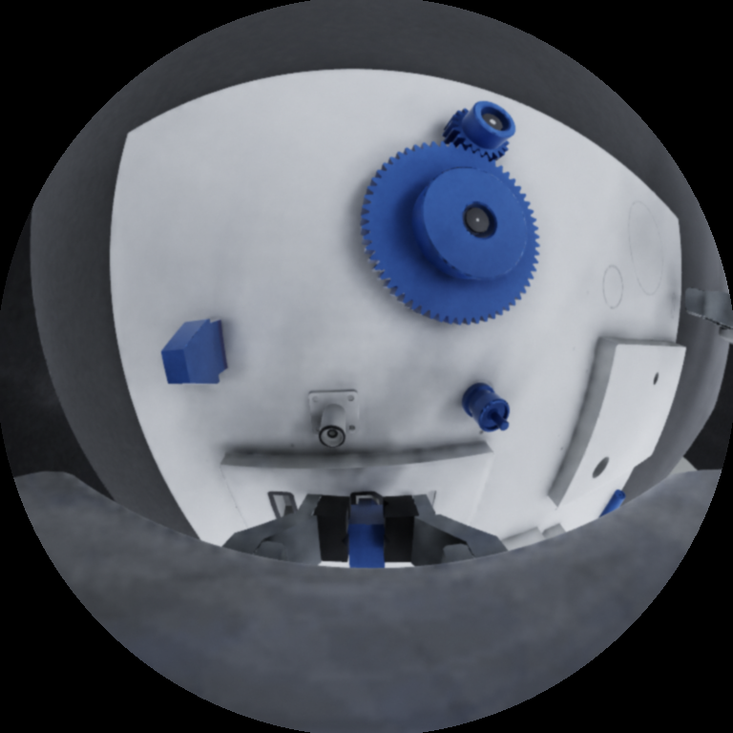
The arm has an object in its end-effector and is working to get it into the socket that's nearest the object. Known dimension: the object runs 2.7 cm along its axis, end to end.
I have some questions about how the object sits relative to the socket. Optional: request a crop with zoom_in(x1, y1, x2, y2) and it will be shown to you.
zoom_in(280, 450, 430, 600)
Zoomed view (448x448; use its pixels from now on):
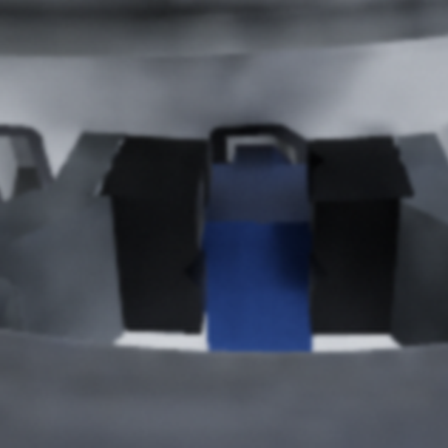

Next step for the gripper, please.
Swing the object's back end 3° right and 25° to the far side, pivoting on its leading end. Then guide it straight in.
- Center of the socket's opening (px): [262, 176]
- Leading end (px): [264, 199]
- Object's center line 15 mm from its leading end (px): [262, 249]
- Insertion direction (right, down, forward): [-0.07, -0.31, 0.95]
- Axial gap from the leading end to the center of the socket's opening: 4.2 mm
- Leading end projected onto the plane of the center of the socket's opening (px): [262, 177]
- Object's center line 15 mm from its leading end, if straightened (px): [273, 283]
